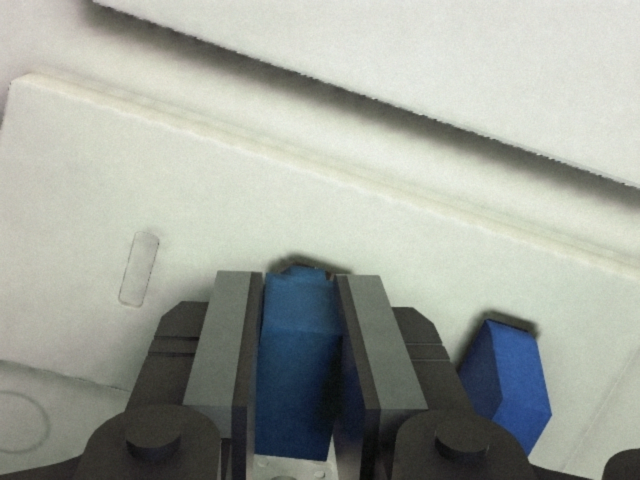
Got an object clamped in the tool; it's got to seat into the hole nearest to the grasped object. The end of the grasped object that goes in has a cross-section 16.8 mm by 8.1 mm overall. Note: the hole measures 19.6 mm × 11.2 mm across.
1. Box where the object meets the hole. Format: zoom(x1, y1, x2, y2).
zoom(140, 160, 410, 430)
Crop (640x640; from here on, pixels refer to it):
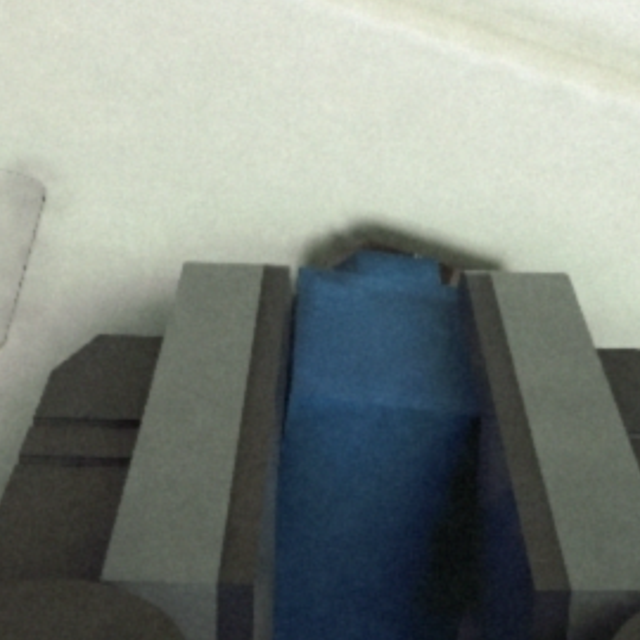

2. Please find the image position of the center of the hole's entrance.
(369, 371)

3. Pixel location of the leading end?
(366, 354)

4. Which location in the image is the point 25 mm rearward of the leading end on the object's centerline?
(371, 550)

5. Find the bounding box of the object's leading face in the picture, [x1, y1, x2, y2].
[304, 250, 436, 456]

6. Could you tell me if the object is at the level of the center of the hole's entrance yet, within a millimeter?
yes

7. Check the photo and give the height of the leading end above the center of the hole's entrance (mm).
0.7 mm

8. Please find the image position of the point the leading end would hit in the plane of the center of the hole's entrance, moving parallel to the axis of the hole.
(366, 350)

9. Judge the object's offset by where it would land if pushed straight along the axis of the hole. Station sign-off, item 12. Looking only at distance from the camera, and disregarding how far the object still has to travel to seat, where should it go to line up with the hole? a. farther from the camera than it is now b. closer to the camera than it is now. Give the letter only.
a

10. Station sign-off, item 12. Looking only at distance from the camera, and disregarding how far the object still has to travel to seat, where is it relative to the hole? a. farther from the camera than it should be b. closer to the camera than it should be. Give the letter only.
b

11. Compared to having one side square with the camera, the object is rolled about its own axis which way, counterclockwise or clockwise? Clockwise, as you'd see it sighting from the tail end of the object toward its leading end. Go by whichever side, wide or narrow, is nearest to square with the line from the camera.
clockwise

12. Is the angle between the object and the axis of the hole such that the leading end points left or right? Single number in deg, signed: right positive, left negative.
0

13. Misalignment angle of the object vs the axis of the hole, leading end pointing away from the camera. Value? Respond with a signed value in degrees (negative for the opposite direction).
1

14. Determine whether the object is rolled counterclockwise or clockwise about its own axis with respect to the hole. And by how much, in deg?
counterclockwise, 10 degrees

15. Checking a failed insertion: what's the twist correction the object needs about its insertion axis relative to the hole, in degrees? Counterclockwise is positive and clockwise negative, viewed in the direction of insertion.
-10°

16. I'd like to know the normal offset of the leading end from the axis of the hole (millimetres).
1.8 mm

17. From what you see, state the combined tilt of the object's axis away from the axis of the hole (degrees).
1 degree
